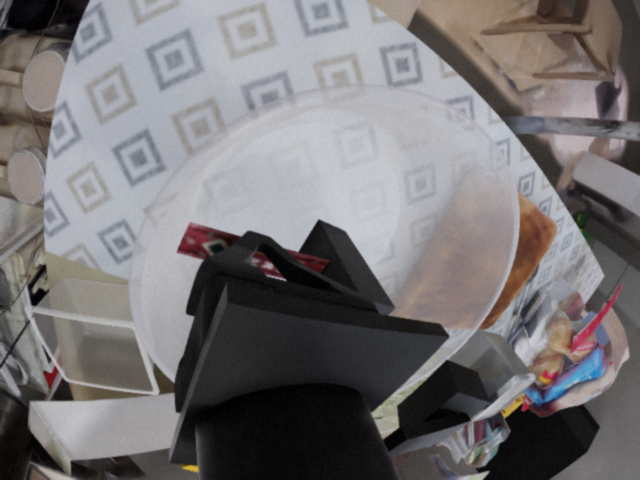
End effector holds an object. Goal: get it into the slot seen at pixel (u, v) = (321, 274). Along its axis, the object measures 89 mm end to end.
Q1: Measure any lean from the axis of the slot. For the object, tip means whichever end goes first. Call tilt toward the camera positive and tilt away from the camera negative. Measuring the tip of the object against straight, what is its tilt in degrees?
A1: -2°
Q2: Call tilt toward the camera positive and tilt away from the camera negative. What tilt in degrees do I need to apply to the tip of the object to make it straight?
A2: +2°
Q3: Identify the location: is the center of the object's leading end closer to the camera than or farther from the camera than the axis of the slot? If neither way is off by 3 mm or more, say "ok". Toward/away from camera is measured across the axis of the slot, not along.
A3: Closer
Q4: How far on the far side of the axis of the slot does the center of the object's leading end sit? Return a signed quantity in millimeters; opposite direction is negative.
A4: -10.9
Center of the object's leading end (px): (319, 273)
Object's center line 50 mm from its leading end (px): (246, 255)
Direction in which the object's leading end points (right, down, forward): [0.84, 0.25, 0.49]
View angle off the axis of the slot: 60°
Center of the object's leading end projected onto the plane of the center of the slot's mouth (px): (329, 276)
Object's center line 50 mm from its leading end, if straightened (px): (247, 247)
